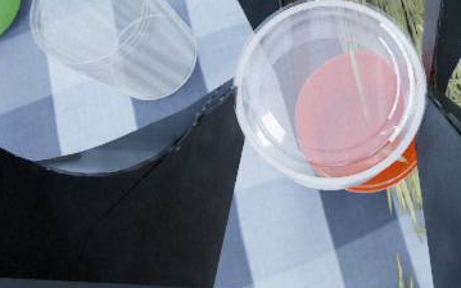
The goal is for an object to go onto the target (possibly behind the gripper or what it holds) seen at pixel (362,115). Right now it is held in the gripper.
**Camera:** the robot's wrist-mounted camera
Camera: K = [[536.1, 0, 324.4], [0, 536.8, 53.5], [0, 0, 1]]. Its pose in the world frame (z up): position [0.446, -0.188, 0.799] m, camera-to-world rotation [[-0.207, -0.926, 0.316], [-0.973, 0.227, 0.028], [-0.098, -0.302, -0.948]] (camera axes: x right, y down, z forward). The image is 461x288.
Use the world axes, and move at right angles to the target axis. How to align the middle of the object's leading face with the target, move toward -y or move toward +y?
-y
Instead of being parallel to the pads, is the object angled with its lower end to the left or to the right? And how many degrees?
0°
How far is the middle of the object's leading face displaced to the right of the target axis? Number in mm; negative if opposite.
-9
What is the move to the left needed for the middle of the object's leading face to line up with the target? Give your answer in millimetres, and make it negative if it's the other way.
-9
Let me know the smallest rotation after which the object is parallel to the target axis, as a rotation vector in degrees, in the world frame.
[-5, 1, 0]
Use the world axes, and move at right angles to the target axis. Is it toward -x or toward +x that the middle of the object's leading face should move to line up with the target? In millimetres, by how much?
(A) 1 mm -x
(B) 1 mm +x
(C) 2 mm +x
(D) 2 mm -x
D
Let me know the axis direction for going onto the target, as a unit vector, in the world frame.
[0.00, 0.00, -1.00]
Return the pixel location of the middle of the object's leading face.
(330, 109)
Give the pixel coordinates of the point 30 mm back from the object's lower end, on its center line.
(329, 85)
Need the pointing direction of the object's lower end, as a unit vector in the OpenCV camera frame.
[0.01, 0.30, 0.95]
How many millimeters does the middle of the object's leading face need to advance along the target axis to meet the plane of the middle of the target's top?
Unclear from nearly end-on: roughly 1 to 19 mm. A side view would settle it.
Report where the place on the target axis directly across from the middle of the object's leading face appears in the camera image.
(360, 107)
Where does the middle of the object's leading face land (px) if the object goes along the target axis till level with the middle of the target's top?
(333, 116)
